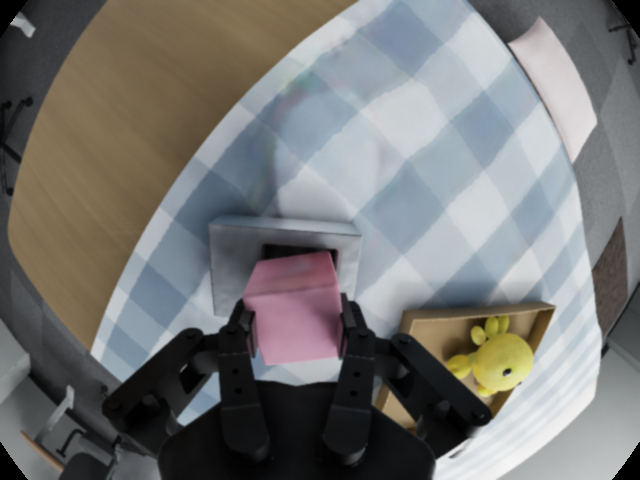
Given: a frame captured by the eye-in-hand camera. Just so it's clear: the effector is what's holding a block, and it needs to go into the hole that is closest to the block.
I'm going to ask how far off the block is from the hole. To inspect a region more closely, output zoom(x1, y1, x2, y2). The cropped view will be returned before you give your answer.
zoom(230, 210, 370, 350)
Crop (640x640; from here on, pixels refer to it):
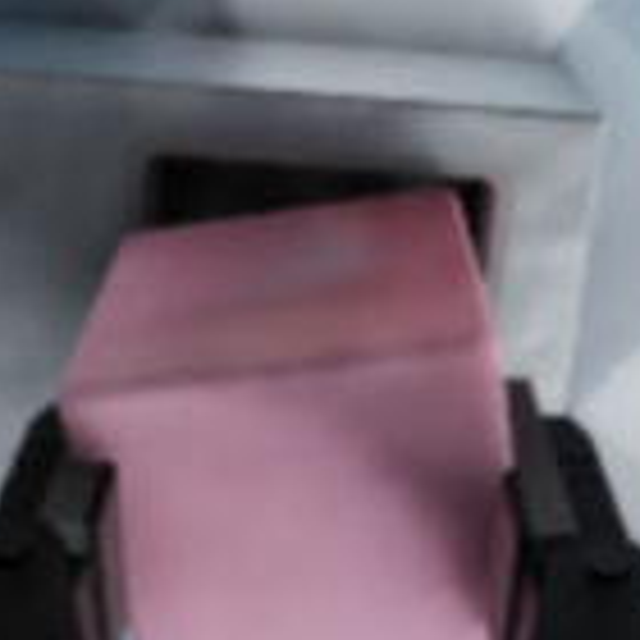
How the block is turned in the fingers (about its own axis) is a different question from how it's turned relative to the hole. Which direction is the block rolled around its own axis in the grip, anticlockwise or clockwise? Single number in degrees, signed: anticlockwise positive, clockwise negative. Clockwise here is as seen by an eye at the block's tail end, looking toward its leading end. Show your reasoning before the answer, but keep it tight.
Across its leading end, its midline runs from (157, 377) to (473, 333)
Square in the fingers, that would run from (153, 350) to (474, 360)
So it's rolled about 11° anticlockwise
Answer: 11
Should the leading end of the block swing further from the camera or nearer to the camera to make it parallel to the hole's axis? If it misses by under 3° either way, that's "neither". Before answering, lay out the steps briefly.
If it were straight, the block would be seen about 27° from end-on
It's seen about 27° from end-on
Its tail end leans 27 - 27 = 0°
Answer: neither
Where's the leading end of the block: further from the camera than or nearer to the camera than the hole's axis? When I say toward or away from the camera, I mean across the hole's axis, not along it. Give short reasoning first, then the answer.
Leading end at (313, 356), hole at (309, 326)
Gap along the axis ≈ 0.7 mm
Pushed straight in, it lands at (314, 354)
Its miss has a component of 27.8 px further from the camera
Scale that way ≈ 5.92 px/mm
Offset = 27.8 / 5.92 = 4.7 mm
Answer: Further
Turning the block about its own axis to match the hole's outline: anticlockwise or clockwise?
Clockwise
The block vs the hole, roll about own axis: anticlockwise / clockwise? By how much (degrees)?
13° anticlockwise
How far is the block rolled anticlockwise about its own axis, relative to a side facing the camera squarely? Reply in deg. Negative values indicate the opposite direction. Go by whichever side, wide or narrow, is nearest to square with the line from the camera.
12
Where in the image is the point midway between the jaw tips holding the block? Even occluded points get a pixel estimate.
(310, 454)
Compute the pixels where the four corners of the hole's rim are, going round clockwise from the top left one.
(144, 152), (497, 179), (459, 478), (142, 454)
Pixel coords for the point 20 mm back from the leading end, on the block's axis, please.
(311, 423)
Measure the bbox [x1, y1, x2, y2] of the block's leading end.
[122, 182, 491, 507]
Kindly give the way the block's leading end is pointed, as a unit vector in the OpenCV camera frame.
[-0.06, -0.28, 0.96]
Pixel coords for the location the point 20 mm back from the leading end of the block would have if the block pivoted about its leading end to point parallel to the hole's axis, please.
(308, 424)
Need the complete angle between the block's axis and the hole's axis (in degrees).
1
